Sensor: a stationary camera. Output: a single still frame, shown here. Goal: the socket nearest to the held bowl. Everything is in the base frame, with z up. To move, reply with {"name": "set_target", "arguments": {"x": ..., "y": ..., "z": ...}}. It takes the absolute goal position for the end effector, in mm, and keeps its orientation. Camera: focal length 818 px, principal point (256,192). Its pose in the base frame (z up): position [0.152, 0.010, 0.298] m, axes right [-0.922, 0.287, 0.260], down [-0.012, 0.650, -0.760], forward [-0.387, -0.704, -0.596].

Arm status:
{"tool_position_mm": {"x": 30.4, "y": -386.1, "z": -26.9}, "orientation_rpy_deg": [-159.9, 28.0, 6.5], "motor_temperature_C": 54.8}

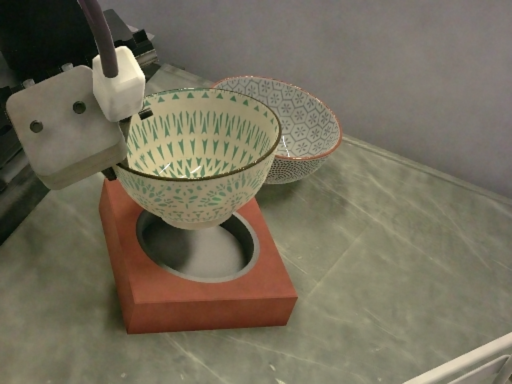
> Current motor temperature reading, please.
54.8 C
